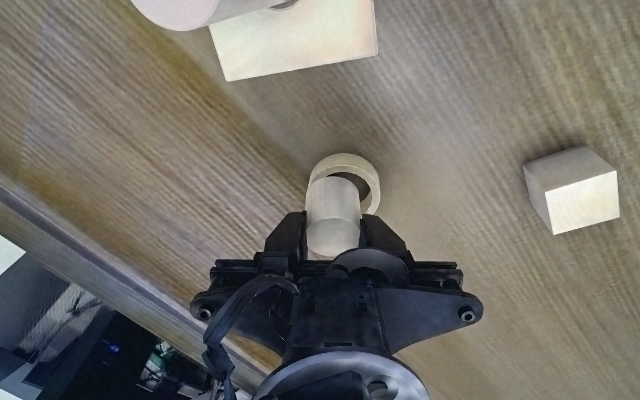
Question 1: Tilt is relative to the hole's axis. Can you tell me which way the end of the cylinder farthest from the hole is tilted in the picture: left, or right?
Right
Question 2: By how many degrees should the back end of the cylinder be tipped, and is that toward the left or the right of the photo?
5°, toward the left.
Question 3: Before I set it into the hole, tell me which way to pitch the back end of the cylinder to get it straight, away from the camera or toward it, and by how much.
Toward the camera by 9°
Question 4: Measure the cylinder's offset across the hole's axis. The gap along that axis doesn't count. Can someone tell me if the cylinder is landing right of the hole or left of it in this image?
It's landing left of it.
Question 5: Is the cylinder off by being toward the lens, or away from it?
Toward the lens, 2.9 mm.
